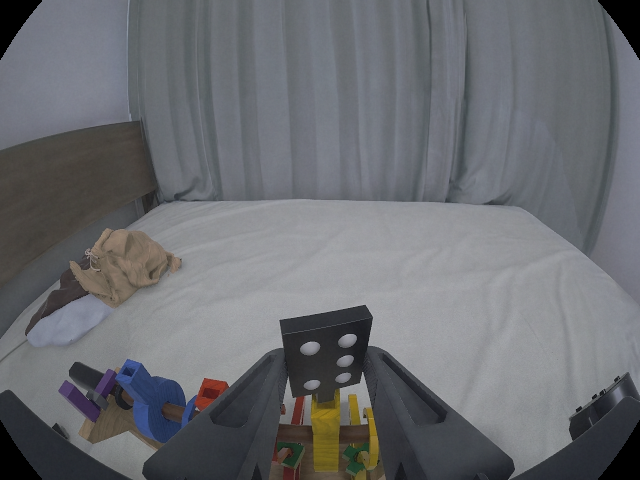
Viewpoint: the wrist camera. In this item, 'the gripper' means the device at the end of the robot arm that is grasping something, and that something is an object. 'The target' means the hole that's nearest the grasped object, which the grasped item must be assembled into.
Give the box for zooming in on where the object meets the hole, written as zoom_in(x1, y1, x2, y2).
zoom_in(270, 360, 370, 460)
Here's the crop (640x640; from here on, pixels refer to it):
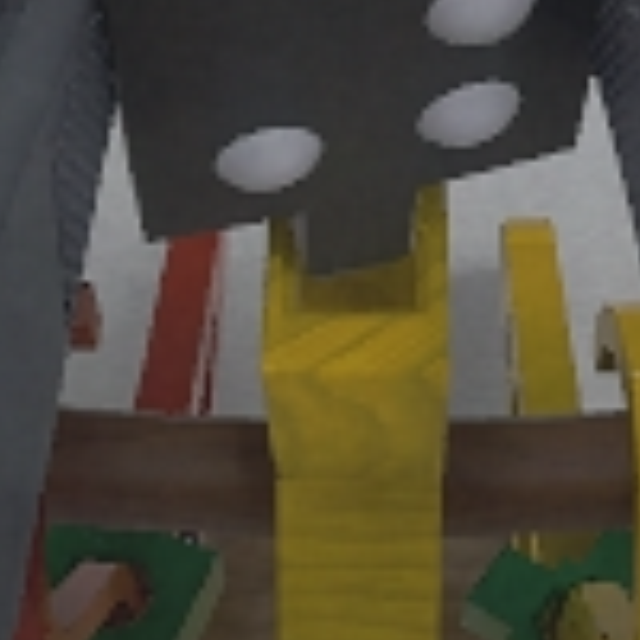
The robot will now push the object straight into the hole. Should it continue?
No. Roll the object 16° clockwise, as seen from its rear end. Then push it straight in.
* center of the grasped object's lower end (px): (351, 256)
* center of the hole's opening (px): (356, 271)
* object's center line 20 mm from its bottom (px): (354, 124)
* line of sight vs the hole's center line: 27°
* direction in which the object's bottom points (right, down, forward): [0.00, 0.89, 0.45]
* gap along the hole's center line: 3.2 mm
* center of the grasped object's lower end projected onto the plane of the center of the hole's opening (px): (351, 274)
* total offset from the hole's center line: 0.5 mm
